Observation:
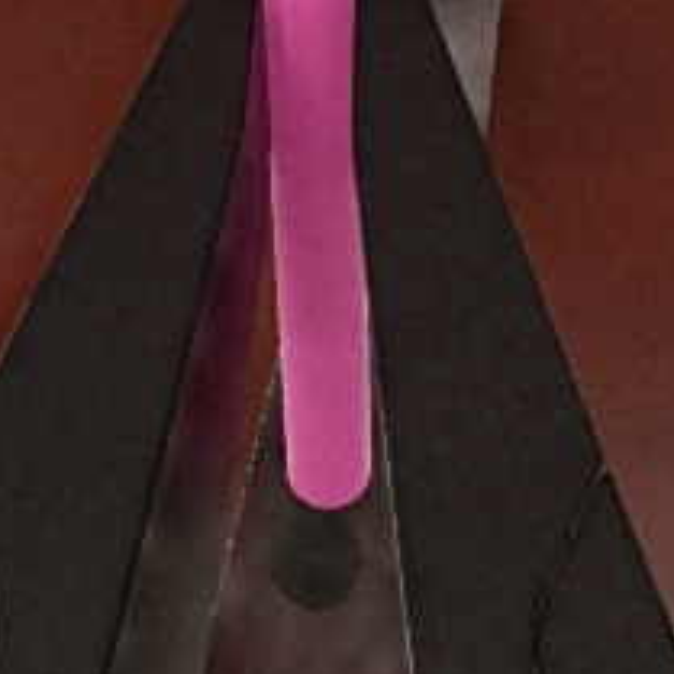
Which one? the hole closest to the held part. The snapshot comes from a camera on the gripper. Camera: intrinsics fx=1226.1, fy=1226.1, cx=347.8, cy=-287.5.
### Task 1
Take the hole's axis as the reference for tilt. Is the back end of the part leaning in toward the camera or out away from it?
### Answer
away
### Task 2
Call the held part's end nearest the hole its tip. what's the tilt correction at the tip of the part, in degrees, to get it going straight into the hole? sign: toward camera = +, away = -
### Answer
-7°
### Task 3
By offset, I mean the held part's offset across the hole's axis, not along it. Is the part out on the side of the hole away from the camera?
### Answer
Yes
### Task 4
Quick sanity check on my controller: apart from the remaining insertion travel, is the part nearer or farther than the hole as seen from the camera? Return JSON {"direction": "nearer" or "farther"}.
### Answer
{"direction": "farther"}
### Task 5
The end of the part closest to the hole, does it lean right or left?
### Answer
It leans right.
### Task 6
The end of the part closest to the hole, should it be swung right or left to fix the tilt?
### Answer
It should be swung left.
